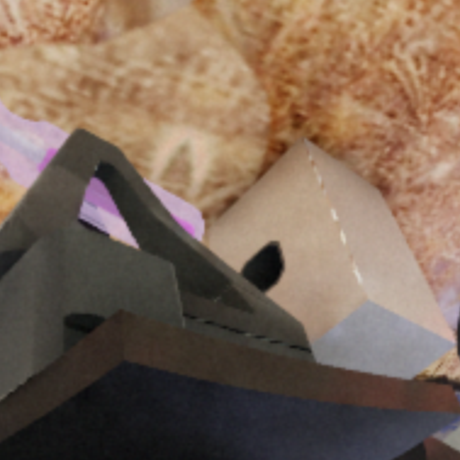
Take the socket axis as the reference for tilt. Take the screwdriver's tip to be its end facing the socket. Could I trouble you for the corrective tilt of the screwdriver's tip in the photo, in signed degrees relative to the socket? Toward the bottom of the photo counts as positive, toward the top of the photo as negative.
+2°
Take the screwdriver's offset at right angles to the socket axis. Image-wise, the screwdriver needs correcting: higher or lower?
Higher
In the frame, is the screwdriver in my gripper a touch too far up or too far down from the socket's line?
down
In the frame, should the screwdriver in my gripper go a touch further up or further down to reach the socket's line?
up
